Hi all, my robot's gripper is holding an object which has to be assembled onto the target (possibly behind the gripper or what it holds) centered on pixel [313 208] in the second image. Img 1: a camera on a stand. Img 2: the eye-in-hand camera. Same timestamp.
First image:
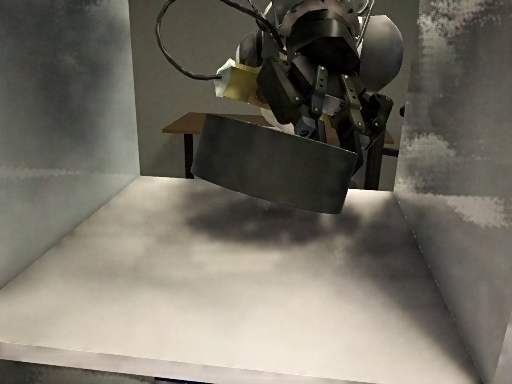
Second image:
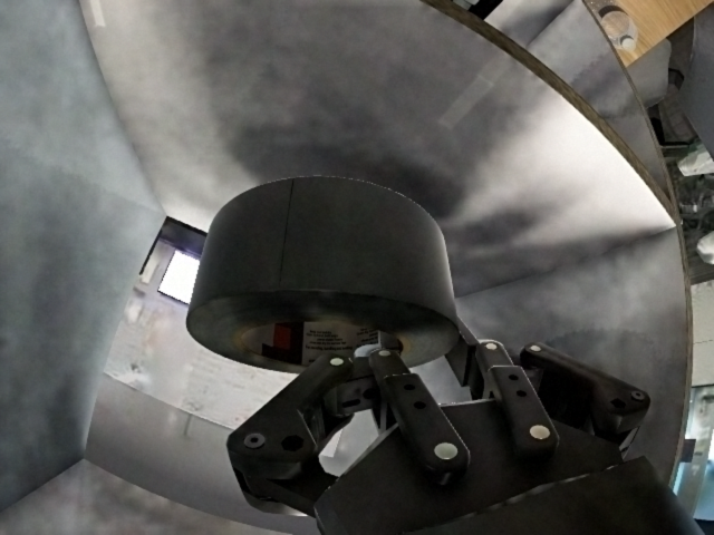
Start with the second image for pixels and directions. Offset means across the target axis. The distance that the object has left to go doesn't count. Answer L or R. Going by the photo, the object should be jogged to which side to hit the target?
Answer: L
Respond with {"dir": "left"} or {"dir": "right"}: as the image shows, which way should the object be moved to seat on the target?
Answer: {"dir": "left"}
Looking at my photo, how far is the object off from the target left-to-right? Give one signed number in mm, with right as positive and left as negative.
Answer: +17.6 mm
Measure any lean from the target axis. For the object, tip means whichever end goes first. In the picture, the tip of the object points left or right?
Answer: left
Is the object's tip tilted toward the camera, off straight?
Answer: No.
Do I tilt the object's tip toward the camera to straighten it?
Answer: Yes.
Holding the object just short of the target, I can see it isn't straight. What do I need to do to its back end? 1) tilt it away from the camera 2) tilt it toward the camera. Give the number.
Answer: 1
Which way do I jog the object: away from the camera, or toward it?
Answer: away
